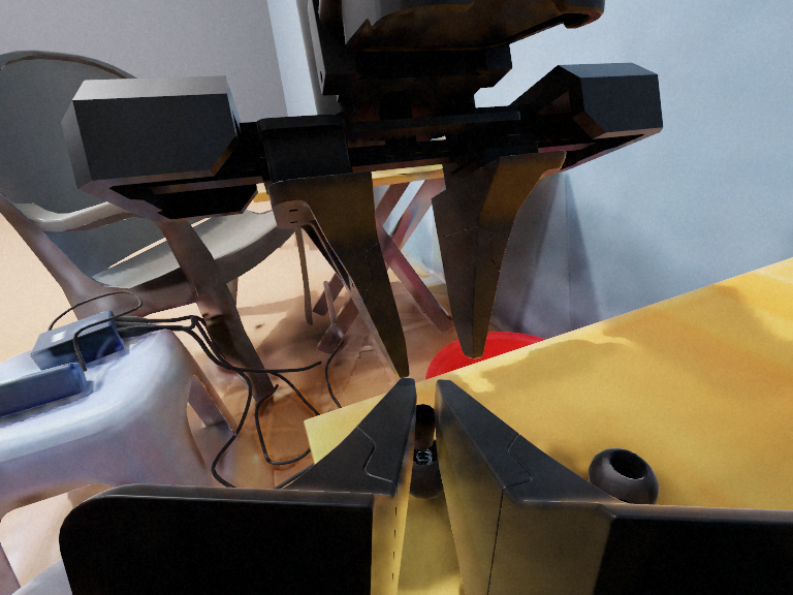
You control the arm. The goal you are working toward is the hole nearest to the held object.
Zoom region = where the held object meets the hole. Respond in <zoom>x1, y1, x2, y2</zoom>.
<zoom>380, 380, 490, 490</zoom>
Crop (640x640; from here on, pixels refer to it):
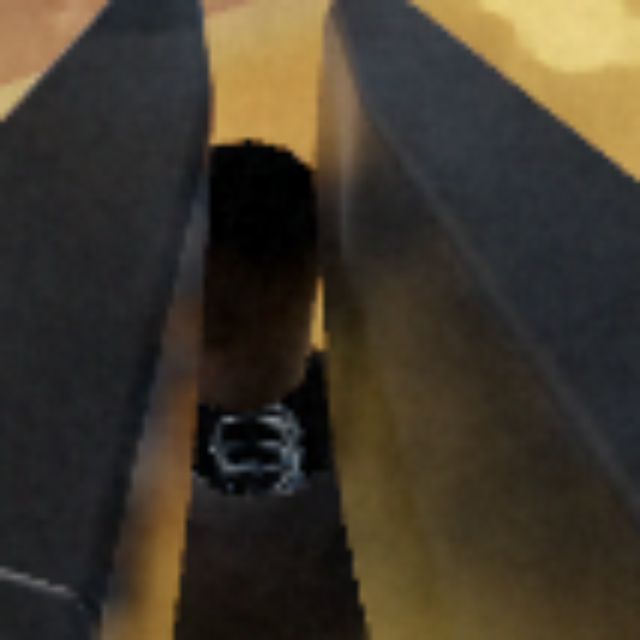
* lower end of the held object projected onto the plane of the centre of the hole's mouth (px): (237,387)

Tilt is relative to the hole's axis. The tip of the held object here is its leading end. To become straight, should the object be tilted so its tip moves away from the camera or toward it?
It should be tilted so its tip moves toward the camera.

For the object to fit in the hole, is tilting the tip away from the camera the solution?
No
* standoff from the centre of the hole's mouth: 2.7 mm
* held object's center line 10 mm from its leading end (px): (249,228)
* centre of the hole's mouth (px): (254,415)

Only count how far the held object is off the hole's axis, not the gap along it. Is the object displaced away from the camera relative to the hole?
Yes

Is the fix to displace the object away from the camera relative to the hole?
No
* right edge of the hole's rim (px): (341,413)
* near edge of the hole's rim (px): (258,491)
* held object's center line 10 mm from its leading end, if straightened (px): (229,214)

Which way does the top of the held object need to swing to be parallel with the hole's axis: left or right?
left

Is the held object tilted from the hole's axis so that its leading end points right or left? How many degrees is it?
left, 6°
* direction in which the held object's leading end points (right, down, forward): [-0.03, 0.83, 0.55]
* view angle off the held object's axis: 36°
